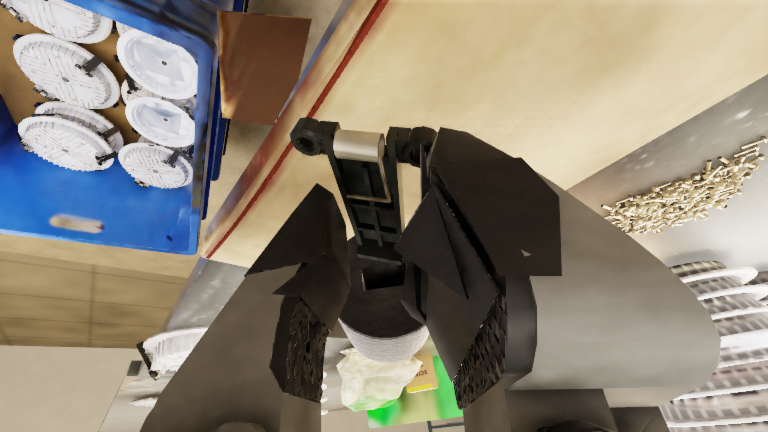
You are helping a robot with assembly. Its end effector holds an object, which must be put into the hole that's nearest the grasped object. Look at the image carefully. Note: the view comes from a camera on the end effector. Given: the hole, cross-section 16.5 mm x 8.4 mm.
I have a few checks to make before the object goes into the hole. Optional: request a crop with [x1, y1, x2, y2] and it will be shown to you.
[270, 60, 510, 300]
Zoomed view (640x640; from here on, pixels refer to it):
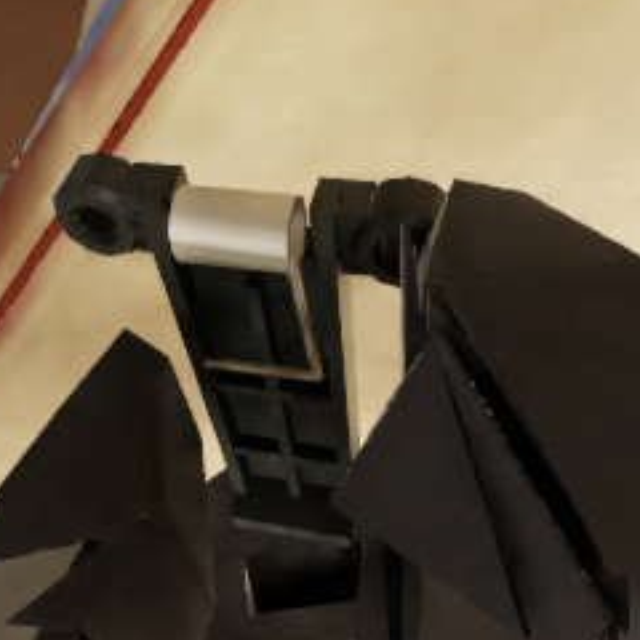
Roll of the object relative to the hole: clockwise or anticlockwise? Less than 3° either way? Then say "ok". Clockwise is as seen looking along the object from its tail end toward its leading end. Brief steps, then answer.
Across its leading end, its midline runs from [241, 501] to [357, 521]
Matched to the hole, that would run from [239, 521] to [358, 501]
So it's rolled about 21° clockwise
Final answer: clockwise
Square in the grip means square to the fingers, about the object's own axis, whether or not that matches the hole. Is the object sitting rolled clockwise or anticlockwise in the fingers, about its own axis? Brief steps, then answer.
Across its leading end, its midline runs from [241, 501] to [357, 521]
Square in the fingers, that would run from [238, 515] to [358, 507]
So it's rolled about 15° clockwise
Final answer: clockwise
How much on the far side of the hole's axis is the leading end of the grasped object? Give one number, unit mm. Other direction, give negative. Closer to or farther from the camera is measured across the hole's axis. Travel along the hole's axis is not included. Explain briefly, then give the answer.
Leading end at [298, 511], hole at [308, 576]
Gap along the axis ≈ 11.8 mm
Pushed straight in, it lands at [301, 553]
Its miss has a component of 23.4 px further from the camera
Scale that way ≈ 6.91 px/mm
Offset = 23.4 / 6.91 = 3.4 mm
Final answer: 3.4
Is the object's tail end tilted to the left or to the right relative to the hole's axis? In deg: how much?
left, 4°
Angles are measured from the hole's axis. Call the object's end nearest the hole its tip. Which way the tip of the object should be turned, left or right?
It should be turned to the left.
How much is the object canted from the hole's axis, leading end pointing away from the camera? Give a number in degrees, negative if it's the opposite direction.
1
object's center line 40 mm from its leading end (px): [250, 283]
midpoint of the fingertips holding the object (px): [274, 377]
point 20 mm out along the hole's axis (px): [303, 502]
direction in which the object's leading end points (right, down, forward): [0.09, 0.56, 0.82]
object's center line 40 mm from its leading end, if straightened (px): [281, 273]
